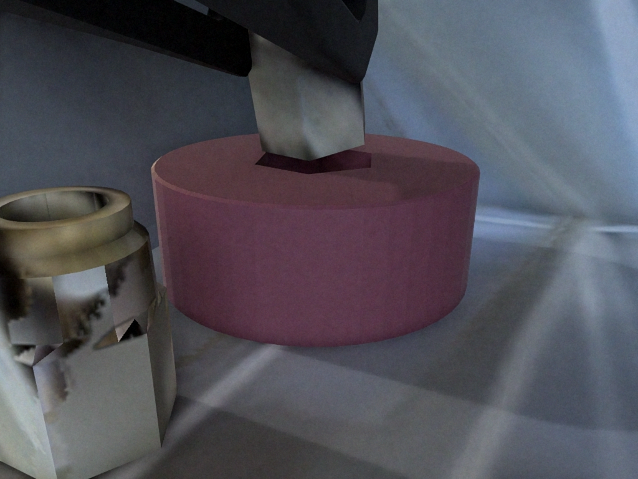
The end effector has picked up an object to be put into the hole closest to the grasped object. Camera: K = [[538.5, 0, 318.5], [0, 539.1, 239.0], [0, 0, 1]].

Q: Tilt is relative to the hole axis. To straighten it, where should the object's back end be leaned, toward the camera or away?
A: It should be leaned away from the camera.
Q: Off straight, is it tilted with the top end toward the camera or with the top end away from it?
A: Top toward
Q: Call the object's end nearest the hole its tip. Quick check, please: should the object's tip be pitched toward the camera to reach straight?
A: Yes
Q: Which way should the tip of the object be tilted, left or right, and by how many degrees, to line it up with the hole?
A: Left, 7 degrees
